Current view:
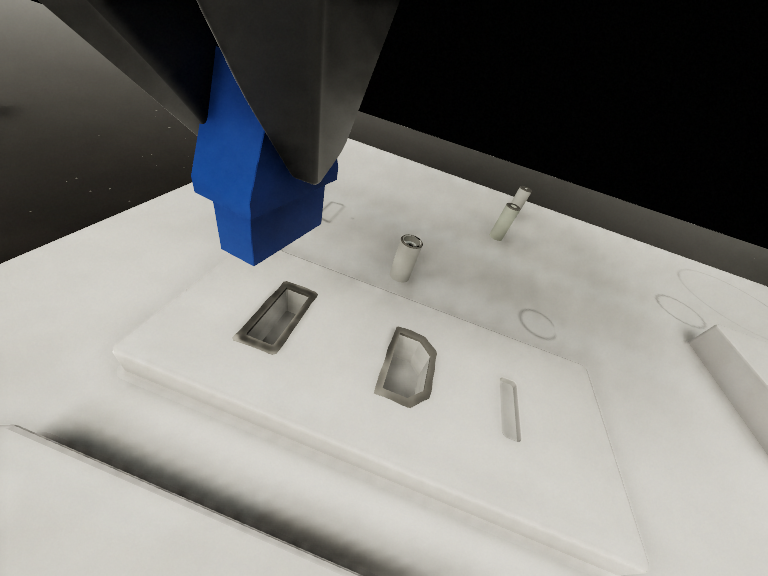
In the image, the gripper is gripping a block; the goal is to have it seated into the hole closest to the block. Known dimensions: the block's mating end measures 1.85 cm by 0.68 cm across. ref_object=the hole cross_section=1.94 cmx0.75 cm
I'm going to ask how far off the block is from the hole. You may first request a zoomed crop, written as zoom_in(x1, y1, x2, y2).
zoom_in(40, 60, 470, 490)
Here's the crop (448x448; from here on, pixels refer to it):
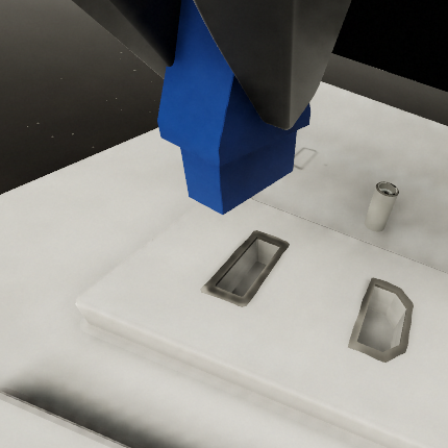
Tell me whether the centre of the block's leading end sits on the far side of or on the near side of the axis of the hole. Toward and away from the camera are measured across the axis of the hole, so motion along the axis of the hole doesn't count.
near side
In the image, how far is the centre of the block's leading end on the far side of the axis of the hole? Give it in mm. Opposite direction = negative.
-7
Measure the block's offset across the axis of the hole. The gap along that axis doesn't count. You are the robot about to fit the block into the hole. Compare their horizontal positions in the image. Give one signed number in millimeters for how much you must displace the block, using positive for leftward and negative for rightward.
-1 mm
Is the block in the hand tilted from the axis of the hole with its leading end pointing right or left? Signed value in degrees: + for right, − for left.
0
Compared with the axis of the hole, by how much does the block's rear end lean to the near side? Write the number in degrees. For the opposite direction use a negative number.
-1
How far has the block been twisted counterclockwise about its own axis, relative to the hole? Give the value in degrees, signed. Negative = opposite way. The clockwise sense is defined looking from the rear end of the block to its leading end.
-10
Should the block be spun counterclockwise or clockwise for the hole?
Counterclockwise
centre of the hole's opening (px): [250, 264]
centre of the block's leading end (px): [246, 182]
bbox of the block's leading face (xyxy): [188, 157, 293, 215]
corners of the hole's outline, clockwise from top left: [256, 236], [281, 245], [242, 297], [213, 285]
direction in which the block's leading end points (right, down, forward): [-0.23, 0.72, 0.65]
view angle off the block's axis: 56°
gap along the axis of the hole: 30 mm
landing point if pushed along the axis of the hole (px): [247, 285]
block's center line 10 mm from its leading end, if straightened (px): [246, 128]
